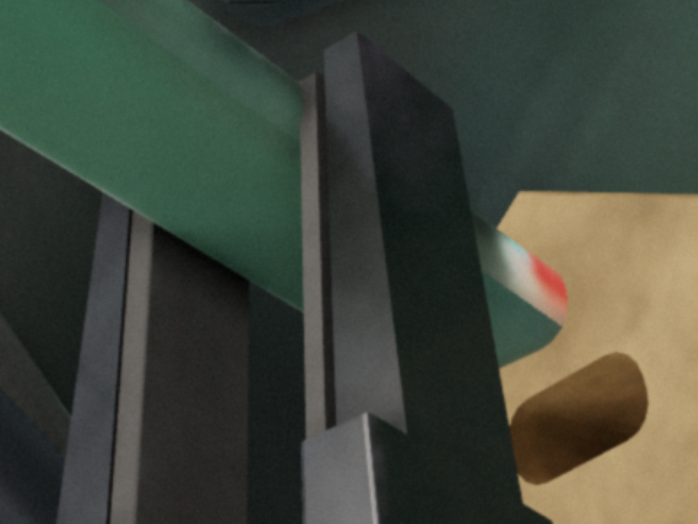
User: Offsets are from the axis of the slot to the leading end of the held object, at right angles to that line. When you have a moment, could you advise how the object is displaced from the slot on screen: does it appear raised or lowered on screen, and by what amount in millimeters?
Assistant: Raised, 7.1 mm
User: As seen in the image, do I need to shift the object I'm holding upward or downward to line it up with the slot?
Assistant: downward
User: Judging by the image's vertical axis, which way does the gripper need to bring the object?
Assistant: Down
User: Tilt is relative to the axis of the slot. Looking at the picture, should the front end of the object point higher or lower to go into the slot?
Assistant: higher
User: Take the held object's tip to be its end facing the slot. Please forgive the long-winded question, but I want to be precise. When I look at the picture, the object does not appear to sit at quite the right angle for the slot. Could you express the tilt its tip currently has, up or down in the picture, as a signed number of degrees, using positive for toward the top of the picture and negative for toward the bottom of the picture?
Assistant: -12°
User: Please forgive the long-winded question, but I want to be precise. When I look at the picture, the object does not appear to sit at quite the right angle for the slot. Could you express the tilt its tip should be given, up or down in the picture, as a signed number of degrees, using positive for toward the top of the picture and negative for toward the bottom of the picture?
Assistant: +12°
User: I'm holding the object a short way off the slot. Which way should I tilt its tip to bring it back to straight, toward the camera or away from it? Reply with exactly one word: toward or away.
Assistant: toward
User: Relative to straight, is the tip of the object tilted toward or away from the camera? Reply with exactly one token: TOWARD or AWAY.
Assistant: AWAY
